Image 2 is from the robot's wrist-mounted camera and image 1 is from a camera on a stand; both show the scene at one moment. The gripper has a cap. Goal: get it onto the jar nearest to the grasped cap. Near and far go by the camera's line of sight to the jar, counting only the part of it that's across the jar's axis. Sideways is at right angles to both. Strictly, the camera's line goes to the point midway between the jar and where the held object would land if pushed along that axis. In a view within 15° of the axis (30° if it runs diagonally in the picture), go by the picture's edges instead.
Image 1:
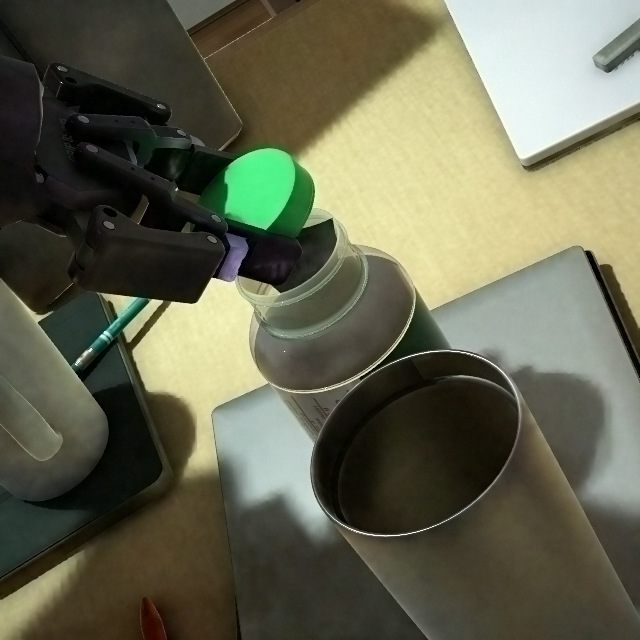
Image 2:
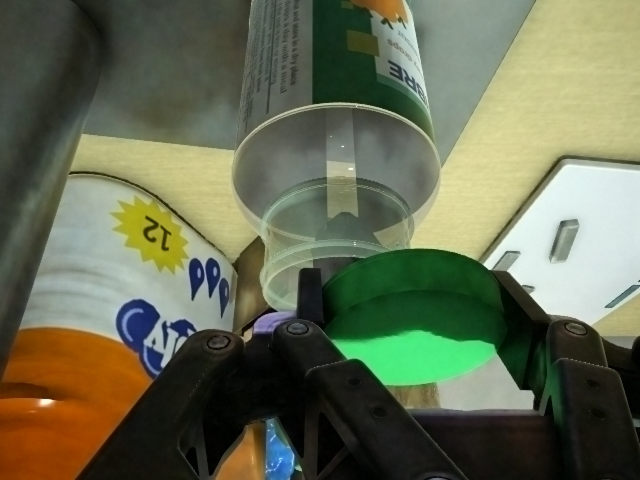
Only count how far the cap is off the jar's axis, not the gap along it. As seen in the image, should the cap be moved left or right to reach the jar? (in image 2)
Left
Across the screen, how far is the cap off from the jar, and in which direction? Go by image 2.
22.0 mm to the right
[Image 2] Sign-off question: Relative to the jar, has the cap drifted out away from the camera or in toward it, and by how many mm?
In toward the camera, 0.8 mm
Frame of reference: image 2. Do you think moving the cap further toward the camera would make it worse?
Yes
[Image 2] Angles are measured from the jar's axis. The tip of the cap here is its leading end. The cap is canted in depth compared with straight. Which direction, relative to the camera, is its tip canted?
Away from the camera
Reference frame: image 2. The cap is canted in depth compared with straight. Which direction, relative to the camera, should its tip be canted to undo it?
Toward the camera
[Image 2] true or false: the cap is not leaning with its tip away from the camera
false
